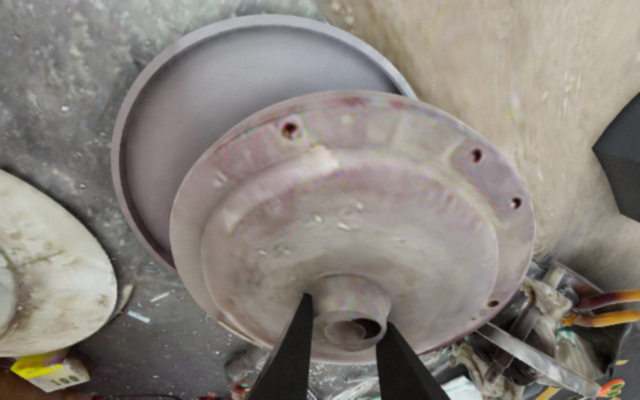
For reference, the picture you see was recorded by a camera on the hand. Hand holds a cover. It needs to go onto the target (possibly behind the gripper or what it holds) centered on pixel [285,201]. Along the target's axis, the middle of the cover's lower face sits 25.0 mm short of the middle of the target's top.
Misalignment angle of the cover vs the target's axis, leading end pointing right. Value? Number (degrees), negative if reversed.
+10
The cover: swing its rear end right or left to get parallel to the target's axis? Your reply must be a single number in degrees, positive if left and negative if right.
-10
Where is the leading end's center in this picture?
[342, 257]
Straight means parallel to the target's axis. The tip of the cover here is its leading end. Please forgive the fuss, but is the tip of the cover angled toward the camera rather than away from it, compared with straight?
Yes
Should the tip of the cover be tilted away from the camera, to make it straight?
Yes
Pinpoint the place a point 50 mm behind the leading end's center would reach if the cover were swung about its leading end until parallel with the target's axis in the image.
[363, 327]
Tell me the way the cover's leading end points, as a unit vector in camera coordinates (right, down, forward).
[0.05, -0.54, 0.84]
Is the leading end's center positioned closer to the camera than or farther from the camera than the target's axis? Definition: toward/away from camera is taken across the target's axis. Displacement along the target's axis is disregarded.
Farther
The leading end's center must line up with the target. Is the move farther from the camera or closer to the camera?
Closer
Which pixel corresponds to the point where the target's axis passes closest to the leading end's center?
[286, 221]
